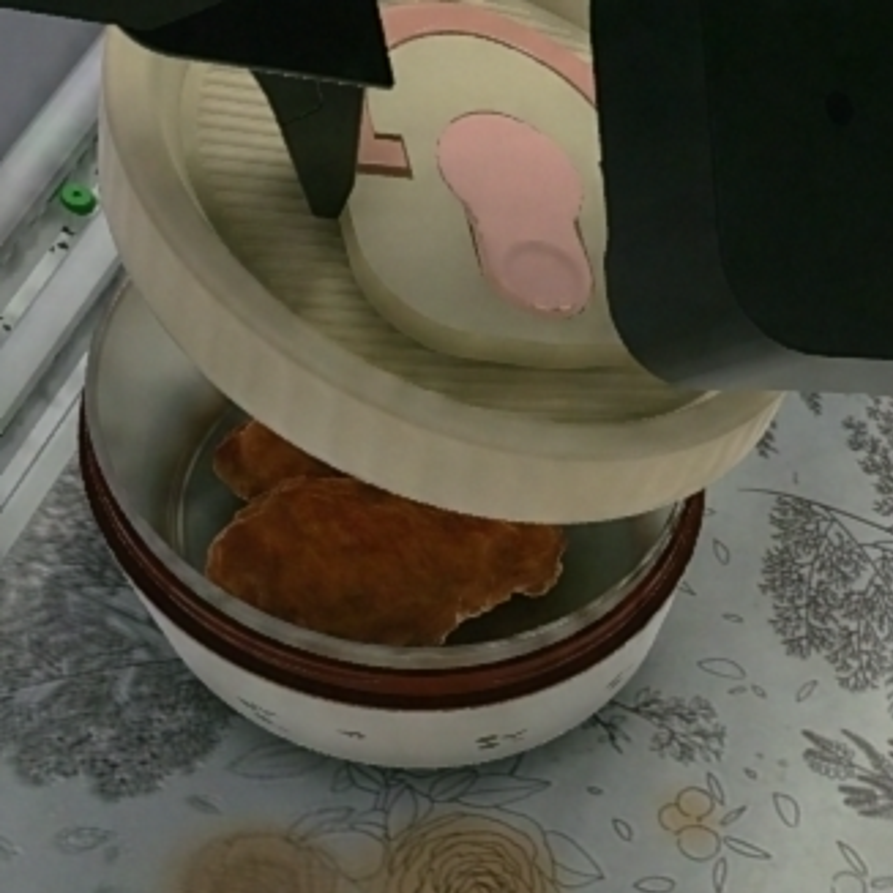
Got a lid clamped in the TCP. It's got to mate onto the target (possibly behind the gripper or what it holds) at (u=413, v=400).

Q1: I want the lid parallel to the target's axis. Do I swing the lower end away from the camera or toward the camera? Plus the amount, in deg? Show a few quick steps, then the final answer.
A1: Lower end at x=487, y=240
20 mm back along its center line: x=510, y=162
If it were straight, that would be at x=488, y=162
The difference has a component of 4.2 px away from the camera
At about 4.77 px/mm, that's 4.2 / 4.77 = 0.9 mm
Its upper end leans asin(0.9 / 20) = 3° that way, so its lower end points toward the camera
So: away, 3 degrees
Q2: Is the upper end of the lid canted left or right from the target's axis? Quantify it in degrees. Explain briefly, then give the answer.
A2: Lower end at x=487, y=240
20 mm back along its center line: x=510, y=162
If it were straight, that would be at x=488, y=162
The difference has a component of 23.0 px right
At about 6.32 px/mm, that's 23.0 / 6.32 = 3.6 mm
Its upper end leans asin(3.6 / 20) = 10° that way, so its lower end points left
So: right, 10 degrees
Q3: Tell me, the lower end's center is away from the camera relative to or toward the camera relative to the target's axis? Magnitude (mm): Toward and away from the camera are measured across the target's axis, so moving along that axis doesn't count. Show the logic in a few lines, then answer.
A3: Lower end at x=487, y=240, target at x=413, y=400
Gap along the axis ≈ 33.2 mm
Pushed straight on, it lands at x=485, y=347
Its miss has a component of 59.4 px away from the camera
Scale that way ≈ 4.29 px/mm
Offset = 59.4 / 4.29 = 13.8 mm
So: away, 13.8 mm
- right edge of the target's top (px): x=697, y=423
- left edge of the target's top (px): x=81, y=375
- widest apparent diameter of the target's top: 620 px
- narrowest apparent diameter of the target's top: 477 px
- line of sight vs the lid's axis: 43 degrees
